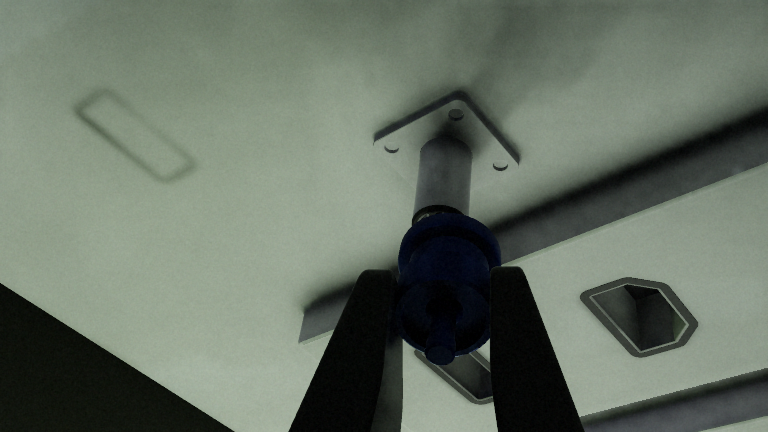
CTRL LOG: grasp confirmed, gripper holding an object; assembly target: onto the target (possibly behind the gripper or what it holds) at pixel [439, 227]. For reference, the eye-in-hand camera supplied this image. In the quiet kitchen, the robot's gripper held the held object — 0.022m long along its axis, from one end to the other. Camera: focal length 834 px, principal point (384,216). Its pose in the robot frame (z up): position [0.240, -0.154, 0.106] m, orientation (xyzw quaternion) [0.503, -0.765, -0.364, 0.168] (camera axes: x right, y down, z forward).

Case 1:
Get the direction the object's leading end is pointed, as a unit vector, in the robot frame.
[-0.25, 0.10, -0.96]

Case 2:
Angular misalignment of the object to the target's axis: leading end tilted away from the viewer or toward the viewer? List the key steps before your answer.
Leading end at (450,254)
20 mm back along its center line: (440,346)
If it were straight, that would be at (441,375)
The difference has a component of 24.0 px toward the viewer
At about 4.51 px/mm, that's 24.0 / 4.51 = 5.3 mm
Its back end leans asin(5.3 / 20) = 15° that way, so its leading end points away from the viewer
Answer: away

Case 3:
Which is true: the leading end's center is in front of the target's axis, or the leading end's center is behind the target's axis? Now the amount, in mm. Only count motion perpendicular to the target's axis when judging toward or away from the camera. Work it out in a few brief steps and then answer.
Leading end at (450,254), target at (439,227)
Gap along the axis ≈ 5.2 mm
Pushed straight on, it lands at (452,227)
Its miss has a component of 0.9 px toward the viewer
Scale that way ≈ 4.61 px/mm
Offset = 0.9 / 4.61 = 0.2 mm
Answer: in front, 0.2 mm

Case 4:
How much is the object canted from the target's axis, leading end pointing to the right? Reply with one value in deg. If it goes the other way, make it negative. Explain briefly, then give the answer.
Leading end at (450,254)
20 mm back along its center line: (440,346)
If it were straight, that would be at (441,375)
The difference has a component of 2.9 px to the left
At about 8.11 px/mm, that's 2.9 / 8.11 = 0.4 mm
Its back end leans asin(0.4 / 20) = 1° that way, so its leading end points to the right
Answer: 1

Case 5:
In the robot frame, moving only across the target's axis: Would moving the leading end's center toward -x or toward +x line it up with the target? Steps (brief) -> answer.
Move to the right ≈ -1.8 mm, along [-0.44, -0.90, 0.00]
Move away from the viewer ≈ 0.2 mm, along [-0.90, 0.44, 0.00]
x: -1.8 × -0.44 + 0.2 × -0.9 = 0.6 mm
Answer: +x

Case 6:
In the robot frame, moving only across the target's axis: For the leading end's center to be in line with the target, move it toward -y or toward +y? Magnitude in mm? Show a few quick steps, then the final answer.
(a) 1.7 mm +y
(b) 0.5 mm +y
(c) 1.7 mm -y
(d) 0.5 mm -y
Move to the right ≈ -1.8 mm, along [-0.44, -0.90, 0.00]
Move away from the viewer ≈ 0.2 mm, along [-0.90, 0.44, 0.00]
y: -1.8 × -0.9 + 0.2 × 0.44 = 1.7 mm
Answer: a

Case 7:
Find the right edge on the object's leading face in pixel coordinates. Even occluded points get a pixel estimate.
(501,259)

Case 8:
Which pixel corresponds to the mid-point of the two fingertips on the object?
(435,281)

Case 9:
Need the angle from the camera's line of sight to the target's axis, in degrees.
48°

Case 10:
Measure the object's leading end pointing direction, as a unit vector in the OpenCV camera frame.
[0.12, -0.52, 0.85]

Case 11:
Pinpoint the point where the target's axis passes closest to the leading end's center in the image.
(437,254)
